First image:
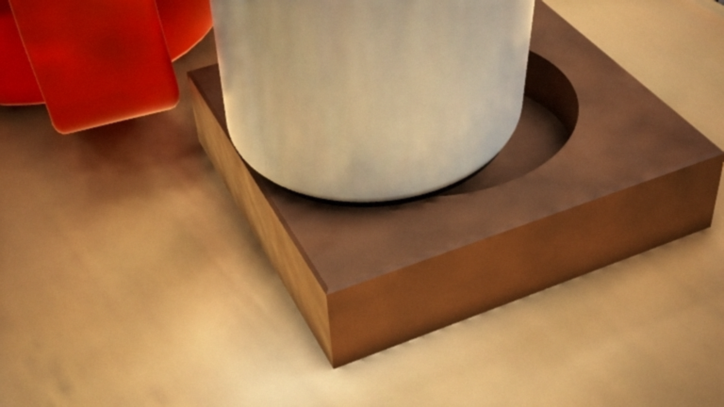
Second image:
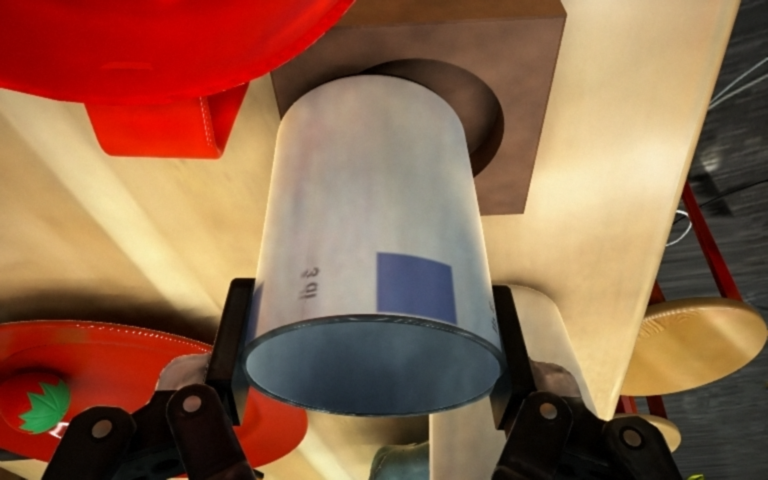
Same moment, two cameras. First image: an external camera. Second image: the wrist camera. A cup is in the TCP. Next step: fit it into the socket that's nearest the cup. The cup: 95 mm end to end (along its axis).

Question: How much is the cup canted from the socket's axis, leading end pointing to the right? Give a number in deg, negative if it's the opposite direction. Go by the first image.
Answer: -1
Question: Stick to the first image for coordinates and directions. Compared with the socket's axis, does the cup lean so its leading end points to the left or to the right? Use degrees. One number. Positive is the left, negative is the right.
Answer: +1
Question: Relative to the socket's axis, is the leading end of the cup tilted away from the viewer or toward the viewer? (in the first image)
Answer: away
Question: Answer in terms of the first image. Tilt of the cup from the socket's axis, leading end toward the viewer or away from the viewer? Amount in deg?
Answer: away, 4 degrees
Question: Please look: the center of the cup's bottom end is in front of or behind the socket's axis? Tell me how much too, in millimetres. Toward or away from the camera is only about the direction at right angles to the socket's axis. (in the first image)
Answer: in front, 6 mm
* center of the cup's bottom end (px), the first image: [374, 114]
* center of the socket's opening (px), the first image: [432, 107]
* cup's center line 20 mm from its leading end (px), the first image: [372, 45]
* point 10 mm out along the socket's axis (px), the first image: [432, 73]
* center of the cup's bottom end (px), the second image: [371, 141]
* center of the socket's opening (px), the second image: [410, 137]
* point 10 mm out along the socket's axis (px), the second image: [412, 154]
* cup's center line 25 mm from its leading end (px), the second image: [371, 191]
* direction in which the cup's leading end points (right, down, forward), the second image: [-0.01, -0.80, 0.60]
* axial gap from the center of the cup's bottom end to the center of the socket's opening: 3 mm
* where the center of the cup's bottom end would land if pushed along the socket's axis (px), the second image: [371, 137]
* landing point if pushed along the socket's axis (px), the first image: [375, 123]
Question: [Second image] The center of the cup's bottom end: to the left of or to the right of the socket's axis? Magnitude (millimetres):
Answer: left, 15 mm
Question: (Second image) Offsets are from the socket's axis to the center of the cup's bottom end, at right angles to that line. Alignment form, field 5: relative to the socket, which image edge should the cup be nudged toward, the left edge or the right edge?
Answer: Right edge
